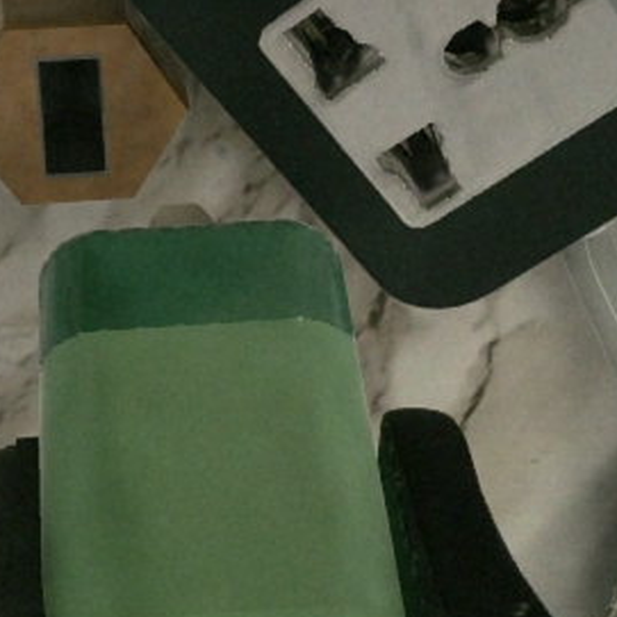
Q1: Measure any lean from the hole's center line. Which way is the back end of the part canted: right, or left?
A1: It's canted left.

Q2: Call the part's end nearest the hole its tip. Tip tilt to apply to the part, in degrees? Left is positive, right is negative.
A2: +1.9°

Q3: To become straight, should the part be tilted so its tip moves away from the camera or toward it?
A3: It should be tilted so its tip moves away from the camera.

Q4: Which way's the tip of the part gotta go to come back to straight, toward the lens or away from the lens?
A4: Away

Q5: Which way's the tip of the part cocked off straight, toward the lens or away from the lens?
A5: Toward

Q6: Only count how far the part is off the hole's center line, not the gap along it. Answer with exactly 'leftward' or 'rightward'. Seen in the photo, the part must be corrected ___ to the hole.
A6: leftward
